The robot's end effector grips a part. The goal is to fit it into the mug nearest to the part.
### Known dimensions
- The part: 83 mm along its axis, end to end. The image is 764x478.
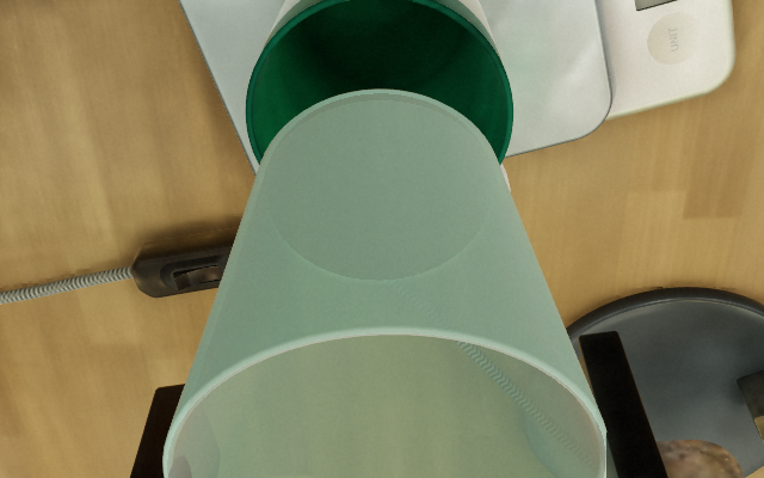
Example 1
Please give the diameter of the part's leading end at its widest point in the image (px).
241

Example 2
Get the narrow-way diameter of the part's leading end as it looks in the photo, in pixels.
192

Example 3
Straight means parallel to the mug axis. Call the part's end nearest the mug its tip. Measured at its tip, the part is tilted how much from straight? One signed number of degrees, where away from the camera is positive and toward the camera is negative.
-7.0°

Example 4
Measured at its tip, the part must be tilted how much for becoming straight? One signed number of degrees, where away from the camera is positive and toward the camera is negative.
+7.0°

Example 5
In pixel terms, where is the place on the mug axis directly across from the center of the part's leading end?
[376, 191]

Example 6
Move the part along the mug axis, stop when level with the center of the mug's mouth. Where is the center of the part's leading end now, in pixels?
[381, 122]

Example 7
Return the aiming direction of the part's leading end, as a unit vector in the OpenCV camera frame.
[-0.02, -0.65, 0.76]

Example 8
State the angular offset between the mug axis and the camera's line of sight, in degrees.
26.0

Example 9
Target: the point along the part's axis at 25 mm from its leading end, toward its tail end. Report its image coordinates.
[381, 259]

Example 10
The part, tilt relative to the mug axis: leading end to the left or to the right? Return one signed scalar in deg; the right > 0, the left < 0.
-2.1

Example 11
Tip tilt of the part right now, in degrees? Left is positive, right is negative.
+2.1°

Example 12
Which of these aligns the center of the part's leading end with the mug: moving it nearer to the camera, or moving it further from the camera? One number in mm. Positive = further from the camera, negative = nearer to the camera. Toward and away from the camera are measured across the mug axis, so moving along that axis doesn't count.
+0.1

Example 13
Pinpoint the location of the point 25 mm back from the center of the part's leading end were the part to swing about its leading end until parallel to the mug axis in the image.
[377, 248]

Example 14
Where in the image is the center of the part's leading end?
[379, 190]

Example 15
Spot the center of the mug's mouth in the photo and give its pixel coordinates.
[379, 123]

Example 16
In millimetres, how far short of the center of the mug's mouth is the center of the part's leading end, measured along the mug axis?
37.3 mm
